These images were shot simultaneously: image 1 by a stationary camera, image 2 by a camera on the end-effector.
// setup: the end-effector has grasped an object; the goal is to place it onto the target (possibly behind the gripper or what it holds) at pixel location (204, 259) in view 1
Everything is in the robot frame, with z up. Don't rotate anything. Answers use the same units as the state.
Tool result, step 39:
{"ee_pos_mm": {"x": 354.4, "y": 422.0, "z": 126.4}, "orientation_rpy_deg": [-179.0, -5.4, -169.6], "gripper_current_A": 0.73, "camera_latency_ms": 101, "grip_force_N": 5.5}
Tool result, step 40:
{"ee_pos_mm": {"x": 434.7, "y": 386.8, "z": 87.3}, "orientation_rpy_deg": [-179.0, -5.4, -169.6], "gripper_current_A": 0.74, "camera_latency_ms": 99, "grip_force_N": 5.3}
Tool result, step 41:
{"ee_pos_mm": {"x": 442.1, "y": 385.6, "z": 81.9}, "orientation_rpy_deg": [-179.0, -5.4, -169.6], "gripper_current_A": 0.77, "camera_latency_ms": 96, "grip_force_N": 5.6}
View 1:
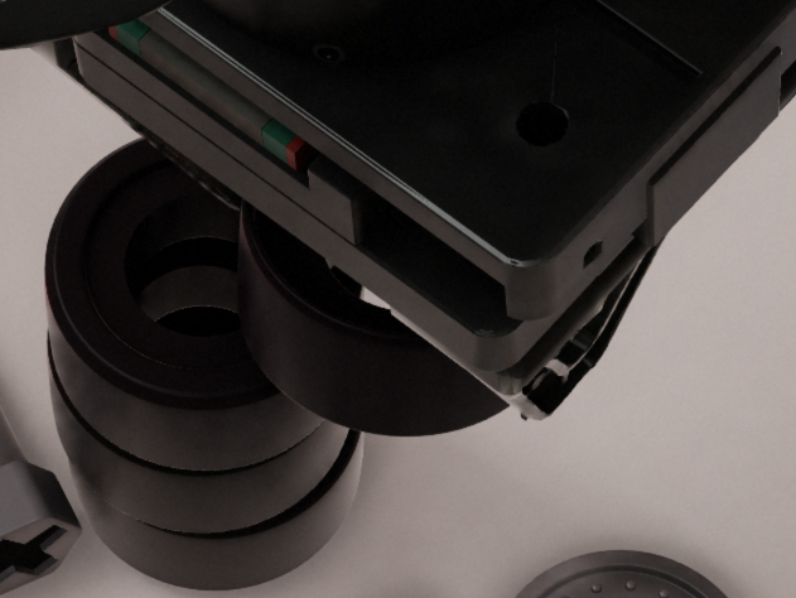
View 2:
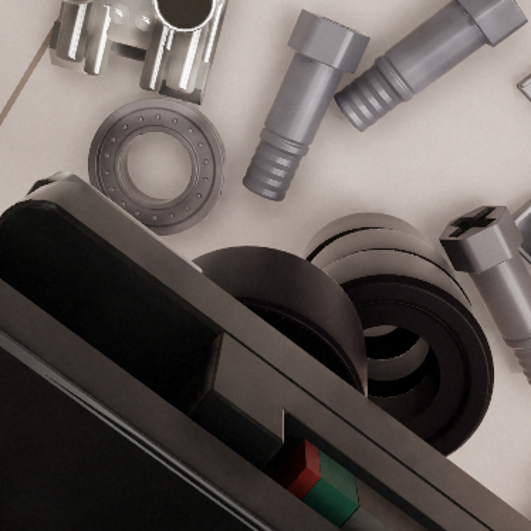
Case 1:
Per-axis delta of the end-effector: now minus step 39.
{"x": 87.7, "y": -36.4, "z": -44.5}

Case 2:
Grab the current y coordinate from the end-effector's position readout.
385.6 mm

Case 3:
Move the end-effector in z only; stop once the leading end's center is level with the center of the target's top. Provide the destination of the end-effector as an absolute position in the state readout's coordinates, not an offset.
{"x": 442.1, "y": 385.6, "z": 75.3}

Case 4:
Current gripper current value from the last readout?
0.77 A
